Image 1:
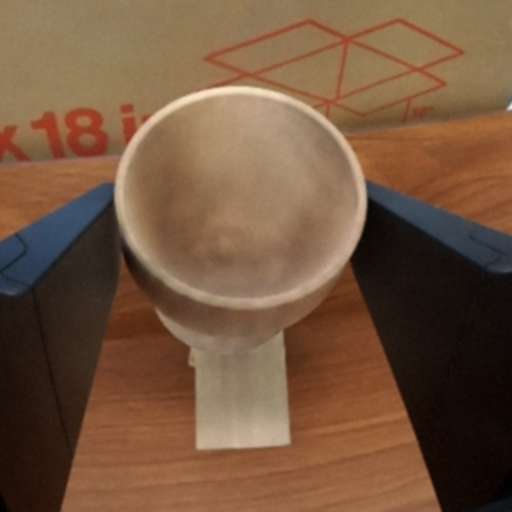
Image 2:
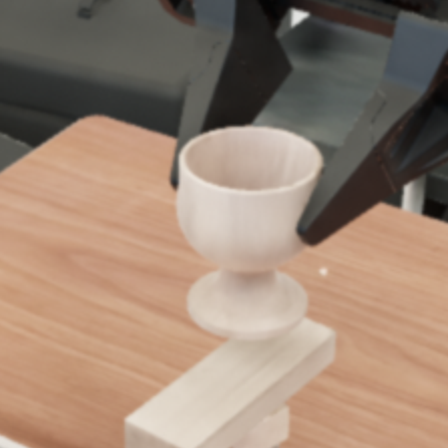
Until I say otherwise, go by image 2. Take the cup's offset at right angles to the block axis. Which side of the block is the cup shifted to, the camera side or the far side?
The camera side, 4.4 mm.
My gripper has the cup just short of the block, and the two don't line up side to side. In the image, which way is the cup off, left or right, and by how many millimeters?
Right, 4.2 mm
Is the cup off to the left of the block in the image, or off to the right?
It's off to the right.
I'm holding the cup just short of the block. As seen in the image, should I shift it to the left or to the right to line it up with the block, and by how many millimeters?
To the left, 4.2 mm
